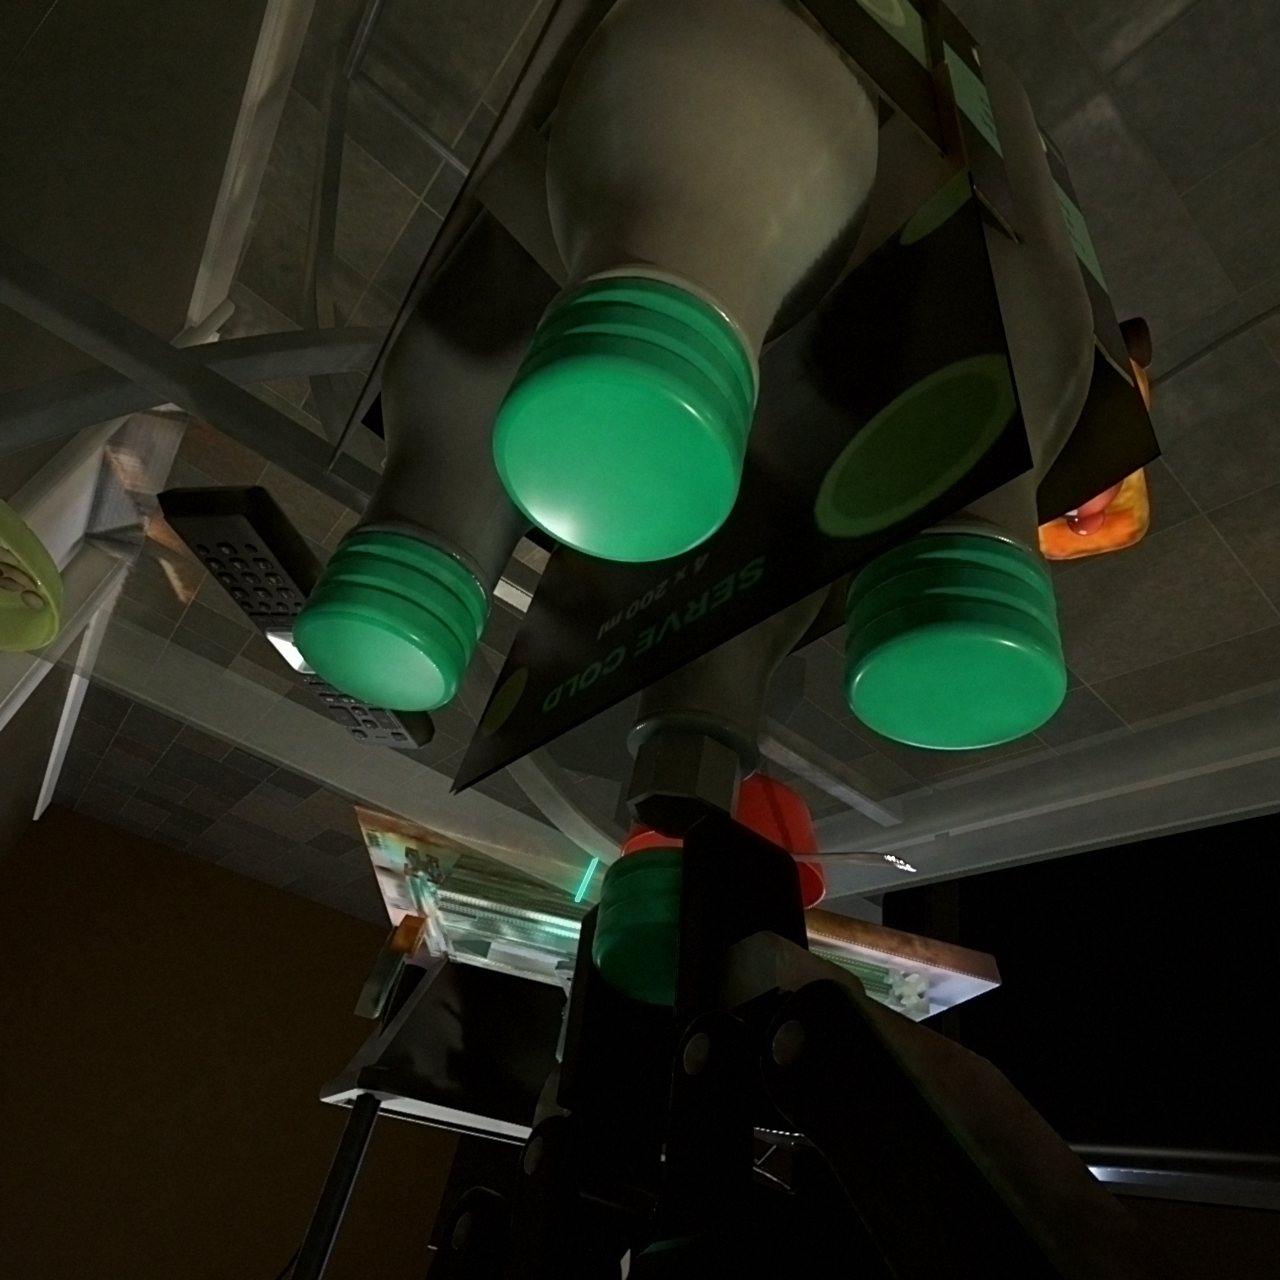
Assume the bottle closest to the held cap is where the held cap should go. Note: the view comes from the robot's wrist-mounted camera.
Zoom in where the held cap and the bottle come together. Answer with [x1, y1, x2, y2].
[510, 730, 840, 1060]
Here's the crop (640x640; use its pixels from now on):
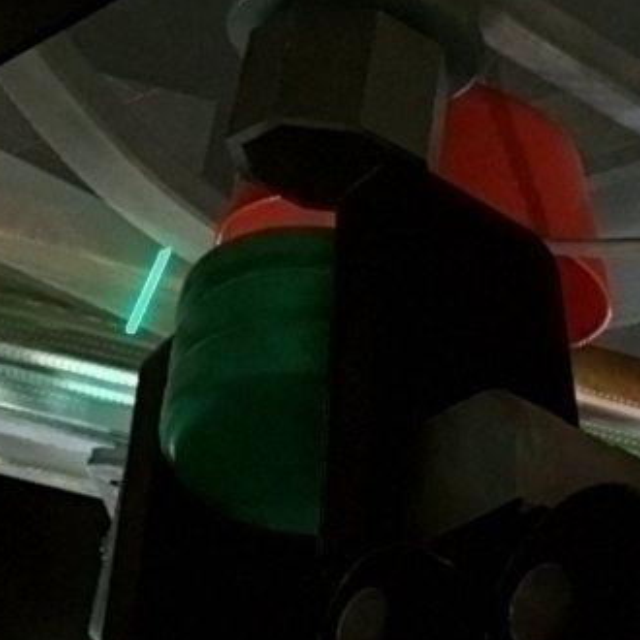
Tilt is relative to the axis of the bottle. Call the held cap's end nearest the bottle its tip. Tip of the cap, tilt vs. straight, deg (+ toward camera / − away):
-16.7°
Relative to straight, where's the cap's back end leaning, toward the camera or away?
It's leaning toward the camera.
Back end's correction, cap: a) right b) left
b
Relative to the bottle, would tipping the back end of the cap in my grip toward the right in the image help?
No
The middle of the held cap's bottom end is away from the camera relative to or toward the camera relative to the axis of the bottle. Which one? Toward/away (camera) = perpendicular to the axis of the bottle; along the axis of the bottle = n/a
Away
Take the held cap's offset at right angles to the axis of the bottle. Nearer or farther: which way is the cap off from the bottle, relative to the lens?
Farther
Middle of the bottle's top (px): (328, 169)
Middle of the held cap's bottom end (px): (313, 310)
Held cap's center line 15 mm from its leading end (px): (302, 456)
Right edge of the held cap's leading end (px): (448, 328)
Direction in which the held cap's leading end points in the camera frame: [0.09, -0.58, 0.81]
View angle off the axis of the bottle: 64.9°
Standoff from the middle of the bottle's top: 10 mm
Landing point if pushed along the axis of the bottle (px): (330, 211)
